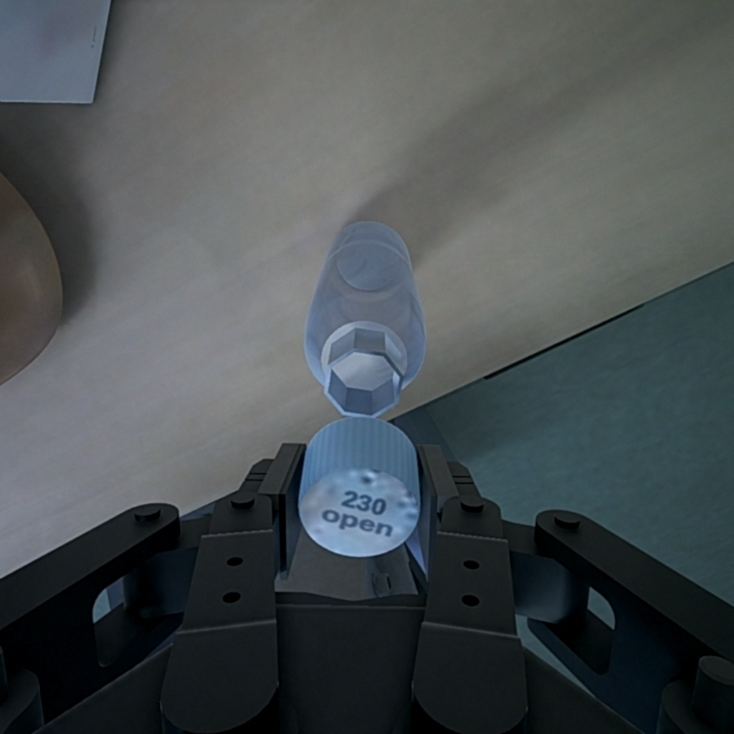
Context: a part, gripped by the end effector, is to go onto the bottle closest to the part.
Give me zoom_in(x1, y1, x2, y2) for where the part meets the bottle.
zoom_in(250, 290, 520, 560)
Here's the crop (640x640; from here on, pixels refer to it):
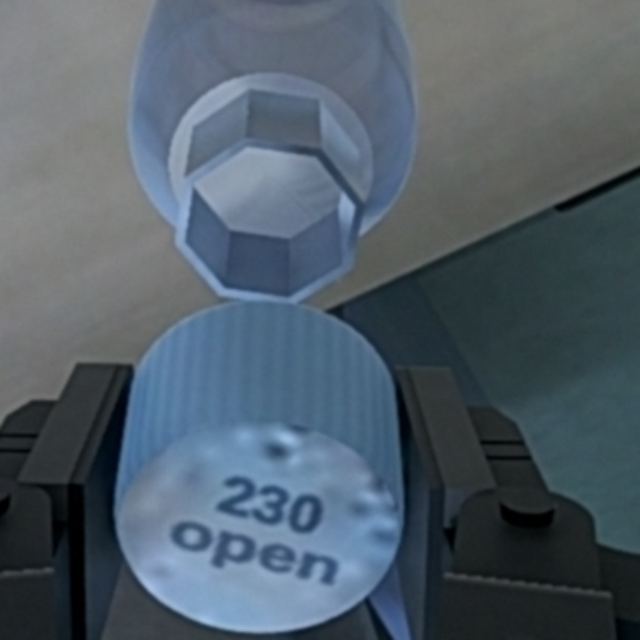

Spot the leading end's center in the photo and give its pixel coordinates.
(263, 407)

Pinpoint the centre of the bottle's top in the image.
(269, 224)

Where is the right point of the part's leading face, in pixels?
(396, 412)

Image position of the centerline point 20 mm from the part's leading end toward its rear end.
(259, 518)

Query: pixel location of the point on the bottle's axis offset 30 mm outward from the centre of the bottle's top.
(265, 338)

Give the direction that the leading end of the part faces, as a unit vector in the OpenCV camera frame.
[0.01, -0.46, 0.89]

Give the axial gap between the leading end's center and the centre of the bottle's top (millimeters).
31 mm

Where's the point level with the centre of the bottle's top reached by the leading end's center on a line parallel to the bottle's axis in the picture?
(267, 281)

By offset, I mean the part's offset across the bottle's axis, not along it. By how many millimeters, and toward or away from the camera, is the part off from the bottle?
10 mm away from the camera.

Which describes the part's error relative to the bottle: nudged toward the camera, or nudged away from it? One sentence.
It's nudged away from the camera.

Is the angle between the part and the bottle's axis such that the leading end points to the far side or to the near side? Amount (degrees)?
Near side, 1°
